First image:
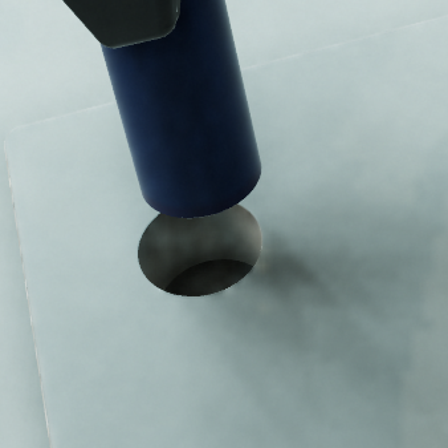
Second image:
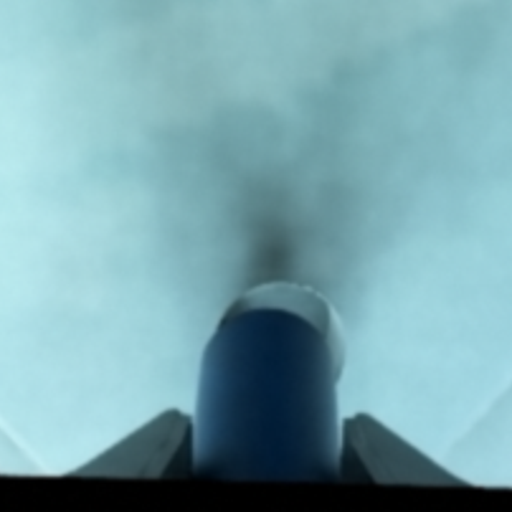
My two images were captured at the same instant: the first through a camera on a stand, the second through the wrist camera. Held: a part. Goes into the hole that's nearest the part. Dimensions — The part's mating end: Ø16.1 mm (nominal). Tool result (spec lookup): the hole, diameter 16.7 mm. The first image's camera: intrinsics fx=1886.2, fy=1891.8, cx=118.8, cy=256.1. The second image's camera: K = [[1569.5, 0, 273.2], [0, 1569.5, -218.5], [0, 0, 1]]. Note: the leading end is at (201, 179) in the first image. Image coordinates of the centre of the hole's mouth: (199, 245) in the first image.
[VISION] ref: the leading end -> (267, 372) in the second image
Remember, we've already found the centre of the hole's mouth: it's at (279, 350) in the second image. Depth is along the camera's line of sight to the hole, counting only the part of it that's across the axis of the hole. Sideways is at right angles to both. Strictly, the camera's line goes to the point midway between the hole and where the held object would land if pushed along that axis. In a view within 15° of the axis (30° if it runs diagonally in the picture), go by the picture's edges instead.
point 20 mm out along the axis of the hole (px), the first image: (172, 146)
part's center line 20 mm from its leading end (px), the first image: (170, 57)
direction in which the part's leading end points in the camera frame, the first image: [0.22, 0.72, 0.65]
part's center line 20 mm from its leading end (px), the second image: (266, 451)
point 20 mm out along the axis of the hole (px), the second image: (299, 403)
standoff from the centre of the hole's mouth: 11 mm
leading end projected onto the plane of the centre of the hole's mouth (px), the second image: (257, 345)
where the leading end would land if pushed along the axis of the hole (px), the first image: (215, 232)

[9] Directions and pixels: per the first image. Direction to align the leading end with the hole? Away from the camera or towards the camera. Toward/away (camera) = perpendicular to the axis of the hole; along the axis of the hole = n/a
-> towards

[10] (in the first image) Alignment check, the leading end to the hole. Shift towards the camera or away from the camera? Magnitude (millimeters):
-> towards, 1 mm

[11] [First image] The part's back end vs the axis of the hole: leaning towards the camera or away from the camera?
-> away

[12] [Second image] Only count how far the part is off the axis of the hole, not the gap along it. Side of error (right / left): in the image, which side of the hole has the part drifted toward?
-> Left

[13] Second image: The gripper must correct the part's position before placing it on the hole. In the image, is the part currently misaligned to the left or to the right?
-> To the left
